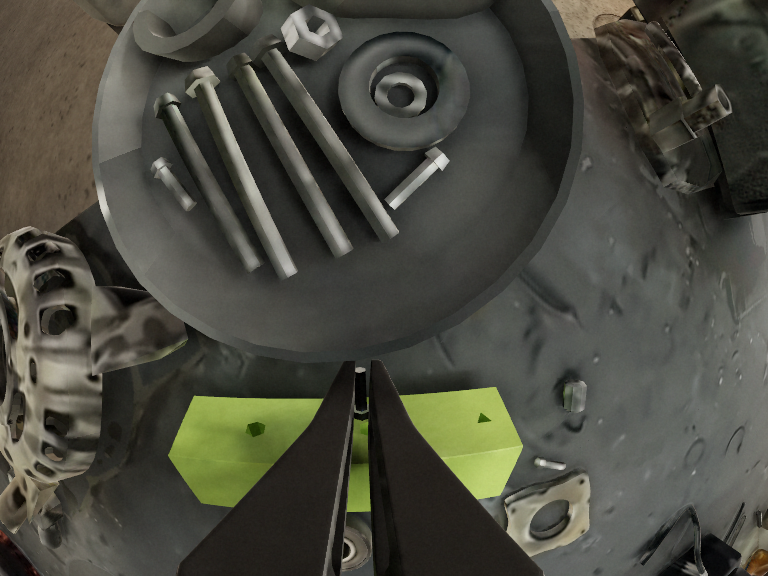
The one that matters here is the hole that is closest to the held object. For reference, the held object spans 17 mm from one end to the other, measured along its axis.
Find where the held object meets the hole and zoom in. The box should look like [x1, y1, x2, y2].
[320, 370, 430, 480]
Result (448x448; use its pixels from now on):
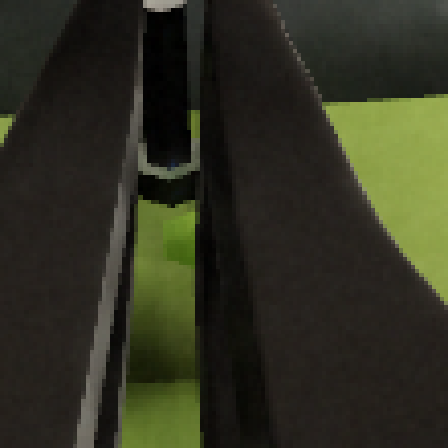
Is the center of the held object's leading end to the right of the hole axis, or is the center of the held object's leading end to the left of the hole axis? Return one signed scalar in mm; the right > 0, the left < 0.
-2
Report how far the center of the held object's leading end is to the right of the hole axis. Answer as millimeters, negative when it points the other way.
-2
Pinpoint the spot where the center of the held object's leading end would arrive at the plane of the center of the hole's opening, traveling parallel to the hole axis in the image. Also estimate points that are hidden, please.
(175, 263)
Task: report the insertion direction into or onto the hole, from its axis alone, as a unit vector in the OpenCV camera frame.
[0.00, 0.89, 0.45]
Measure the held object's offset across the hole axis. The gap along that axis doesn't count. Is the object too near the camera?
Yes
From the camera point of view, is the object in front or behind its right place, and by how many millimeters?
In front, 2 mm
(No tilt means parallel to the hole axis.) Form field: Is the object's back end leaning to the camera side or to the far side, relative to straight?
The back end leans 13° to the far side.
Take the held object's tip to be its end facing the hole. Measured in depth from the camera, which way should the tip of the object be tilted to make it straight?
Away from the camera
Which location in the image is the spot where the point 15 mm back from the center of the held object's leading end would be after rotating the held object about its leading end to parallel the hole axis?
(162, 45)
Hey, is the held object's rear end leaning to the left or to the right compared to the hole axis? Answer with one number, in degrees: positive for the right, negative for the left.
0
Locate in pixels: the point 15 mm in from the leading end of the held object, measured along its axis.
(161, 18)
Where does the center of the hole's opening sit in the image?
(203, 239)
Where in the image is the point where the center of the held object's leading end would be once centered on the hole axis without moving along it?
(200, 163)
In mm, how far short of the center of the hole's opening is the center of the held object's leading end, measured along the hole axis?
10 mm
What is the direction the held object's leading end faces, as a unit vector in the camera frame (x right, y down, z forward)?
[0.02, 0.97, 0.24]
